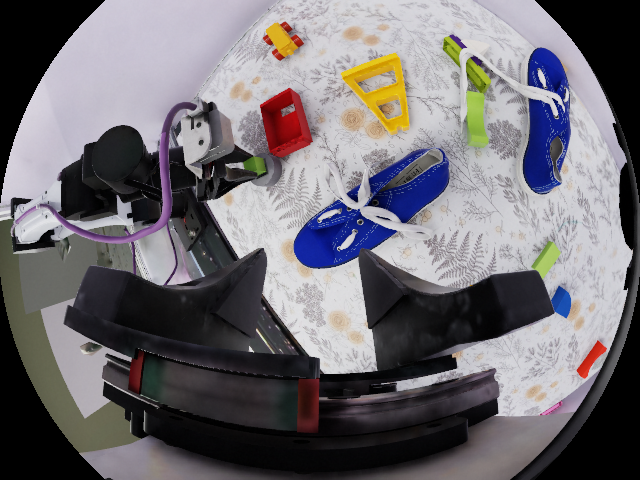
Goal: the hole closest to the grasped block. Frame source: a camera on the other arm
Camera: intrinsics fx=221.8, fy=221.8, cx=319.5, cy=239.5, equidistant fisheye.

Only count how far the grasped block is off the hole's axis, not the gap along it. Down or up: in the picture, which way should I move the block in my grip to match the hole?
down
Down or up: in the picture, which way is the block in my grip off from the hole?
up
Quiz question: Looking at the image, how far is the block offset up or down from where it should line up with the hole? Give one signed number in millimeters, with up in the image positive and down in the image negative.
+3.1 mm
